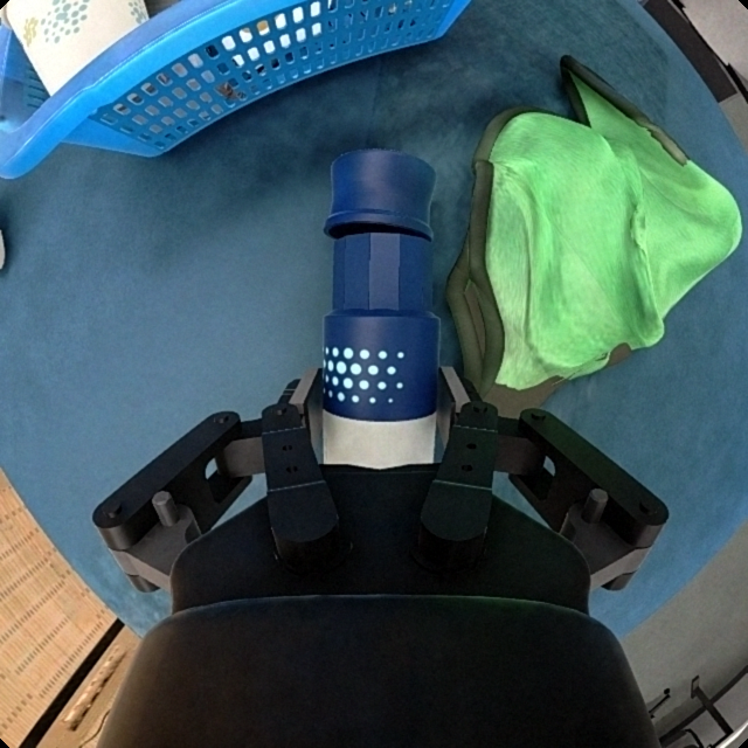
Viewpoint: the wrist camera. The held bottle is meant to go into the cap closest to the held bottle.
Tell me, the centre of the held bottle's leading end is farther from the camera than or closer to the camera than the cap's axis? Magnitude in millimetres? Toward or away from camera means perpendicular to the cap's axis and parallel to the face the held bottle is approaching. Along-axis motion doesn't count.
Hard to tell from this view: probably between 13.0 mm closer and 3.0 mm closer. I'd look again from closer, or from another side.
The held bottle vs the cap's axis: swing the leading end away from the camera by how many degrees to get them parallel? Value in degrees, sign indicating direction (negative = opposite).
0
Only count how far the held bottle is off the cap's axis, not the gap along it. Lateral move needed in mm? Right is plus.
-2.7 mm
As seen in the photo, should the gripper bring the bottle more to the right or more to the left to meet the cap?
It should bring it more to the left.
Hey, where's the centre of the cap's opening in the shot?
[377, 236]
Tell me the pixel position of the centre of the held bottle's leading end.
[383, 244]
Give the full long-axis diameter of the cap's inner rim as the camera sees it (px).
100 px
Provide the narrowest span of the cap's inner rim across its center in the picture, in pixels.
22 px
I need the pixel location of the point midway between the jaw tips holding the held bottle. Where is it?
[379, 392]
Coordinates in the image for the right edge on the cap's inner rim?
[427, 242]
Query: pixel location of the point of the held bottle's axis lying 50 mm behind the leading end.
[380, 362]
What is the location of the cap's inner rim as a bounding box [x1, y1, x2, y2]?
[328, 223, 427, 247]
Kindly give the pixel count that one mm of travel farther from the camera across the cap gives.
0.5
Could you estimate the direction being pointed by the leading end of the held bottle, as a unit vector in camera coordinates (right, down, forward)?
[0.02, -0.99, -0.15]
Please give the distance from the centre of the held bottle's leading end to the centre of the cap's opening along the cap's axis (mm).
4.1 mm
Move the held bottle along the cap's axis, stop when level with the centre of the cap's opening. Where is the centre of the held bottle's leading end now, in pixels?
[384, 234]
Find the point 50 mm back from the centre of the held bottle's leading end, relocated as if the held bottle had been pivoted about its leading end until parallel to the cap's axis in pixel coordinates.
[371, 361]
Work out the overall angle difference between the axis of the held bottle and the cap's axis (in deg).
4°
